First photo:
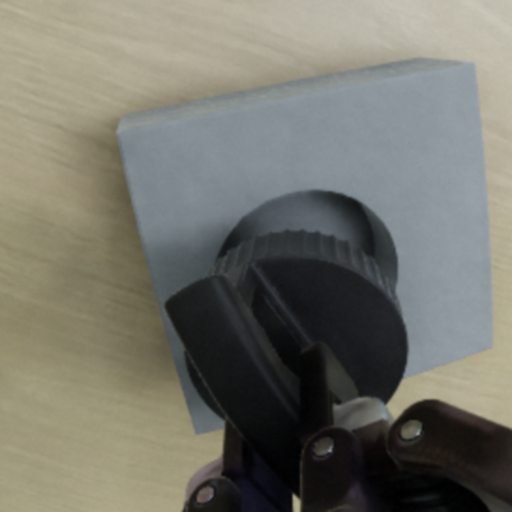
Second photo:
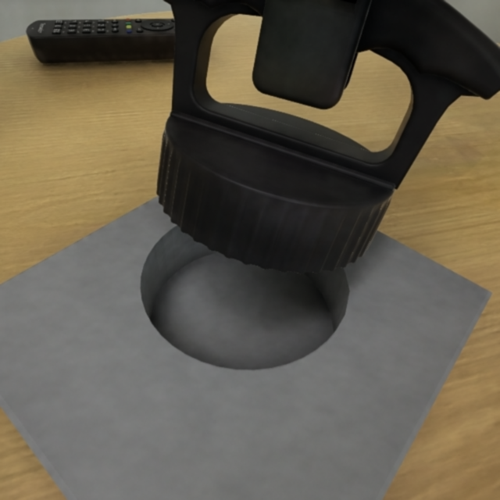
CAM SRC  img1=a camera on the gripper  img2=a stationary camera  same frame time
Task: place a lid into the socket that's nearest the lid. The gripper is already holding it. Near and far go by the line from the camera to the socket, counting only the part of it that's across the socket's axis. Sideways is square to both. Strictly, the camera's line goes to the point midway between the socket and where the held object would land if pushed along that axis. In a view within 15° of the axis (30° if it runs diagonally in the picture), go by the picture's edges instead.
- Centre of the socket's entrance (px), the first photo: (307, 283)
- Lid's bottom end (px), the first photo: (296, 325)
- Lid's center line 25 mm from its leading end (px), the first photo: (295, 366)
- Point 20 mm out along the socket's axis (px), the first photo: (323, 306)
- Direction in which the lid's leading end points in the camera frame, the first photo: [0.04, -0.21, 0.98]
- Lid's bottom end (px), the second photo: (265, 204)
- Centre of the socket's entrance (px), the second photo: (246, 274)
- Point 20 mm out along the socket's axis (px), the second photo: (249, 233)
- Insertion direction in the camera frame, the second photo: [-0.06, 0.69, 0.72]
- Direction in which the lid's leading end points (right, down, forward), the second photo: [-0.23, 0.79, 0.57]
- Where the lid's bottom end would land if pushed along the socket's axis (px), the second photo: (260, 254)
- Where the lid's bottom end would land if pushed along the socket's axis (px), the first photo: (280, 296)
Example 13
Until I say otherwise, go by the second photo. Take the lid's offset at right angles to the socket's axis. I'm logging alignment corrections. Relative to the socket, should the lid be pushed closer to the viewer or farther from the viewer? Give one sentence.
It should be pushed closer to the viewer.
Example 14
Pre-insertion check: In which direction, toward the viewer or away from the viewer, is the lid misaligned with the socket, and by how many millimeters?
Away from the viewer, 10.2 mm
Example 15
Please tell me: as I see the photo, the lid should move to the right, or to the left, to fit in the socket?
To the left
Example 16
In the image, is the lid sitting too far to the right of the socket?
Yes
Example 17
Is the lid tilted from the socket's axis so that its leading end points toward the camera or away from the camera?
Toward
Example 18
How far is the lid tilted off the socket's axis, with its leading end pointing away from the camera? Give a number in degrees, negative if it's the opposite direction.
-11
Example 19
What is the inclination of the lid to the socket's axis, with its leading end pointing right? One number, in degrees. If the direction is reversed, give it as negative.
-9
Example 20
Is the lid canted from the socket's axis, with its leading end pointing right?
No
